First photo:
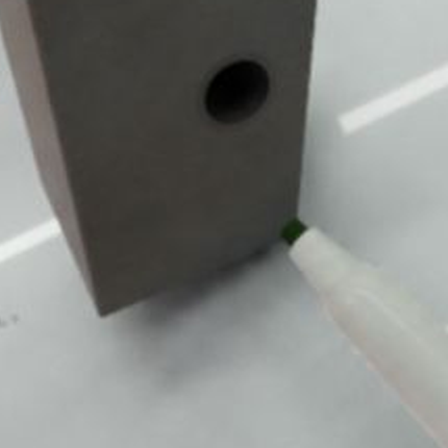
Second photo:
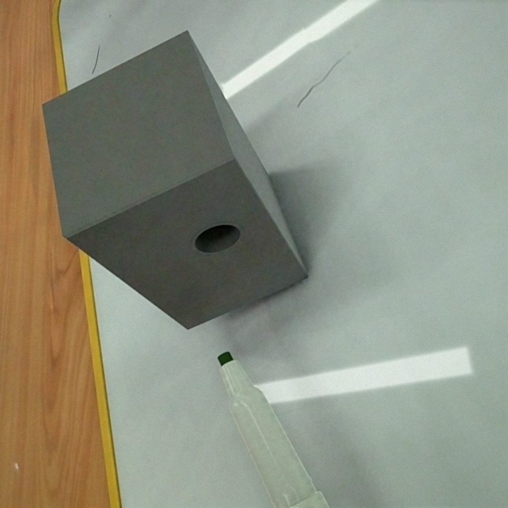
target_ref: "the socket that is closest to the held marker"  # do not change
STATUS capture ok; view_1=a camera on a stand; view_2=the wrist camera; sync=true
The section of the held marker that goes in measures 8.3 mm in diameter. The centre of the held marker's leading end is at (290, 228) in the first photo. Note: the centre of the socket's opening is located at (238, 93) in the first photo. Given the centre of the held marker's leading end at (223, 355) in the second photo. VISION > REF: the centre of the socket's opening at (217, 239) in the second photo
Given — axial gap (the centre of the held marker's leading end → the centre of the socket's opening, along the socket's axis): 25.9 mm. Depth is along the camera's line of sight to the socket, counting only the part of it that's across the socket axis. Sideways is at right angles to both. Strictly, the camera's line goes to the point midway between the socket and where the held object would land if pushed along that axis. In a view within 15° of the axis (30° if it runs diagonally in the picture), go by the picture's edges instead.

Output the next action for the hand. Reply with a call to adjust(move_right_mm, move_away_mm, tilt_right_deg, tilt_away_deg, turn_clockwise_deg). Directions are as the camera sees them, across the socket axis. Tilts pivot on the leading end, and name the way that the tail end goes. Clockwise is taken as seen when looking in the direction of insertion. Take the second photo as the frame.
adjust(6.2, -3.8, -10, -5, 0)
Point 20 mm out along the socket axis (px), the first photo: (312, 167)
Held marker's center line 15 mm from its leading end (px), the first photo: (383, 322)
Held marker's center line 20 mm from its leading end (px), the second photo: (267, 442)
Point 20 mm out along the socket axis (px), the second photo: (241, 314)
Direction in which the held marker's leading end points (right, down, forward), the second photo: [-0.45, -0.79, 0.41]
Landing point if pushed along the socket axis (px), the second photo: (194, 255)
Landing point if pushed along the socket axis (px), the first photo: (195, 116)
